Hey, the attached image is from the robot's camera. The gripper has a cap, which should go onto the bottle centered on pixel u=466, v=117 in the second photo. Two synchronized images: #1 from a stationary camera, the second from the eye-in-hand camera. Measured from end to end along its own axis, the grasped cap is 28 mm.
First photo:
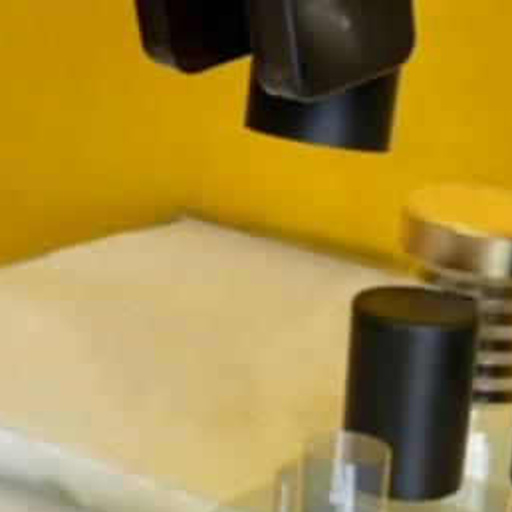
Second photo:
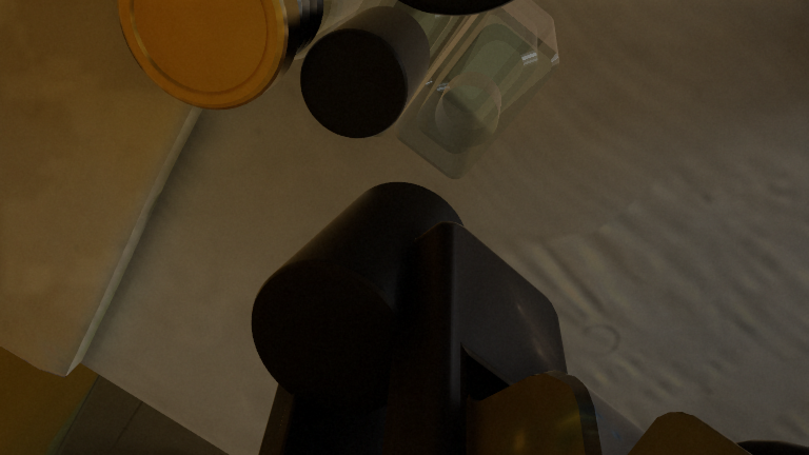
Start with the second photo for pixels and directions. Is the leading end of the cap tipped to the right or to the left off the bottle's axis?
right
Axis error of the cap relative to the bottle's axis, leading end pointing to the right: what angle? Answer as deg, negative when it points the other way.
8
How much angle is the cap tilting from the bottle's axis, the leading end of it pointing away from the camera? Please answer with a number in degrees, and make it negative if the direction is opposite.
1
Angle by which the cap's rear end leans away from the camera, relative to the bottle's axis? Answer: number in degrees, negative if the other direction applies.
-1
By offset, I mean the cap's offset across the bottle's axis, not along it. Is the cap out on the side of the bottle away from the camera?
Yes
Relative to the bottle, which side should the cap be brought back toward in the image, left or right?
Right
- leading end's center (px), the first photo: (317, 138)
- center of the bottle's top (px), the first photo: (346, 447)
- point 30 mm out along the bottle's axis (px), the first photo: (362, 239)
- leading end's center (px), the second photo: (404, 244)
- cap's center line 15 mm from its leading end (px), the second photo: (367, 292)
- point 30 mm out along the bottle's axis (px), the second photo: (448, 173)
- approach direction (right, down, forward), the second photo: [0.18, -0.44, 0.88]
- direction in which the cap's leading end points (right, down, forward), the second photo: [0.31, -0.37, 0.88]
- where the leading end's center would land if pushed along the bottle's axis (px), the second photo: (441, 148)
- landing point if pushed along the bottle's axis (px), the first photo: (298, 431)
